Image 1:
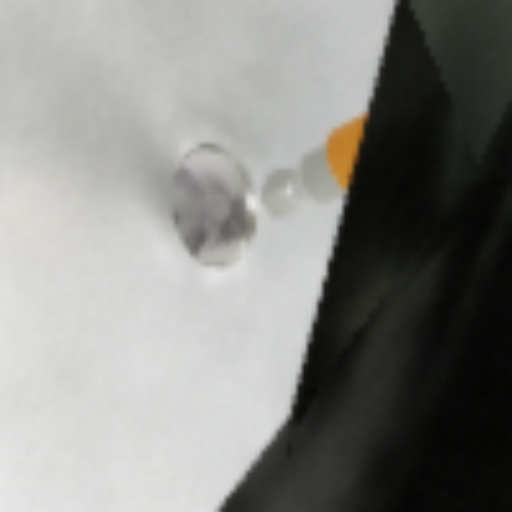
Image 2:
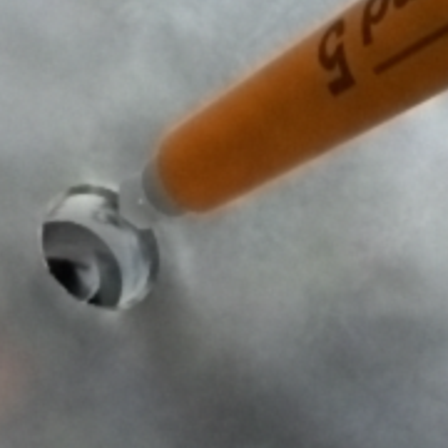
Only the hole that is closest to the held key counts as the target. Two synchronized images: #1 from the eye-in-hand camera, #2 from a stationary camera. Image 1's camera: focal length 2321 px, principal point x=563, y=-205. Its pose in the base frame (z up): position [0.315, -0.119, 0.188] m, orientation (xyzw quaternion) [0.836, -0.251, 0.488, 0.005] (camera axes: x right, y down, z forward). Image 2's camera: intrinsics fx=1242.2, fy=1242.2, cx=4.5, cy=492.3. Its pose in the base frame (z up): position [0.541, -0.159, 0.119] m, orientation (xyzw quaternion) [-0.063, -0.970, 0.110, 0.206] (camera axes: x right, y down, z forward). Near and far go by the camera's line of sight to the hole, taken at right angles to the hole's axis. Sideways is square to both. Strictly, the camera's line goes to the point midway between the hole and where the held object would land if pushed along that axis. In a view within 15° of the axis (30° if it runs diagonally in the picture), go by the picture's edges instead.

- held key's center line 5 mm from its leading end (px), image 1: x=307, y=183
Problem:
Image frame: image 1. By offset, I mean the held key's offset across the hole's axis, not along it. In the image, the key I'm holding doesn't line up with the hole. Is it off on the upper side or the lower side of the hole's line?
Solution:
lower
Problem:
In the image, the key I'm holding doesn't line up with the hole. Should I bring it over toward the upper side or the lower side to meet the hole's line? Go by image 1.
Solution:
upper
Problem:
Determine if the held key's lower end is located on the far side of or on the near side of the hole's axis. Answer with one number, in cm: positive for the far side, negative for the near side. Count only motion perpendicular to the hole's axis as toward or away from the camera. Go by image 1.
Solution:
0.03
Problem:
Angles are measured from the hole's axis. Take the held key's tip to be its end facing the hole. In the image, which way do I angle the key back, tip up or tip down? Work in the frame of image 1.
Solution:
Tip up
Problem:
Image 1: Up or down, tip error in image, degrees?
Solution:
Down 12°
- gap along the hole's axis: 0.78 cm
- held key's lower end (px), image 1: x=273, y=200
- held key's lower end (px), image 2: x=136, y=204
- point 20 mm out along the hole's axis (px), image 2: x=209, y=146
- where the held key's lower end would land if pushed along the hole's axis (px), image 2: x=98, y=240
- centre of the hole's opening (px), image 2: x=99, y=247
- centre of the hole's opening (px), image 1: x=214, y=205
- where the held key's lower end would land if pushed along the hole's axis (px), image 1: x=217, y=211
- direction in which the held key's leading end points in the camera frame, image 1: [-0.75, 0.43, 0.50]
